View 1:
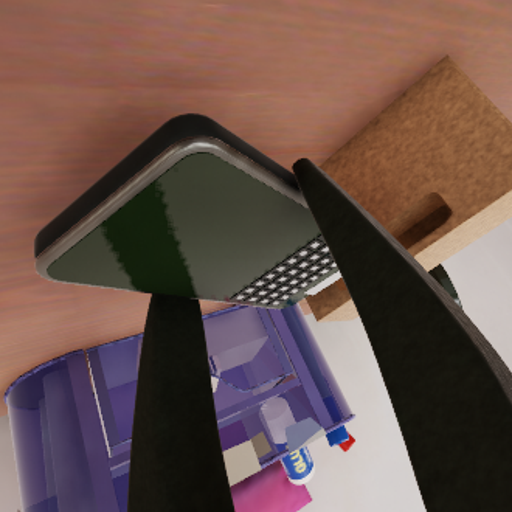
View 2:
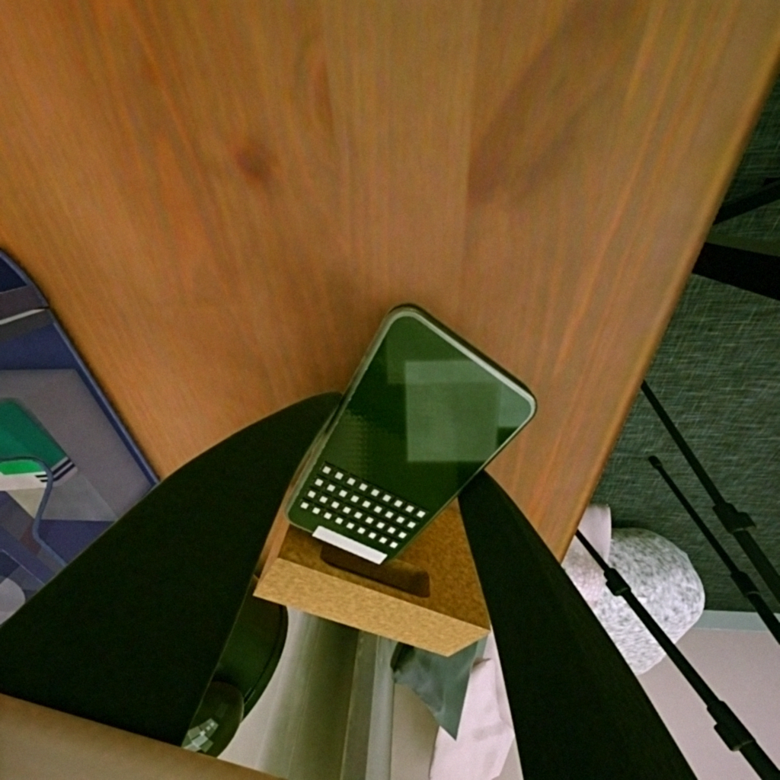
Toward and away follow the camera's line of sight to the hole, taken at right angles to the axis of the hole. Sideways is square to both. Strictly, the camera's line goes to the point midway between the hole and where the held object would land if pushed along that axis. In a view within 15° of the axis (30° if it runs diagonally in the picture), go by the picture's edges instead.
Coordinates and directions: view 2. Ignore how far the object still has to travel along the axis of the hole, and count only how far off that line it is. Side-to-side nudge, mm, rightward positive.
22.5 mm
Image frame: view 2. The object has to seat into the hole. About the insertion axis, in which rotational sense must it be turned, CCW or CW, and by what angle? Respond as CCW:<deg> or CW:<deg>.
CCW:3
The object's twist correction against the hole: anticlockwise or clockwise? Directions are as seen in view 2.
The twist correction is anticlockwise.
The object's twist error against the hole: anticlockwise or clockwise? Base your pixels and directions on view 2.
The twist error is clockwise.
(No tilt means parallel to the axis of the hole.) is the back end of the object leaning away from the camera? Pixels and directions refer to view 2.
yes
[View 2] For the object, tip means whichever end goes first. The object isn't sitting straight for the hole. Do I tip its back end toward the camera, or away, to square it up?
Toward
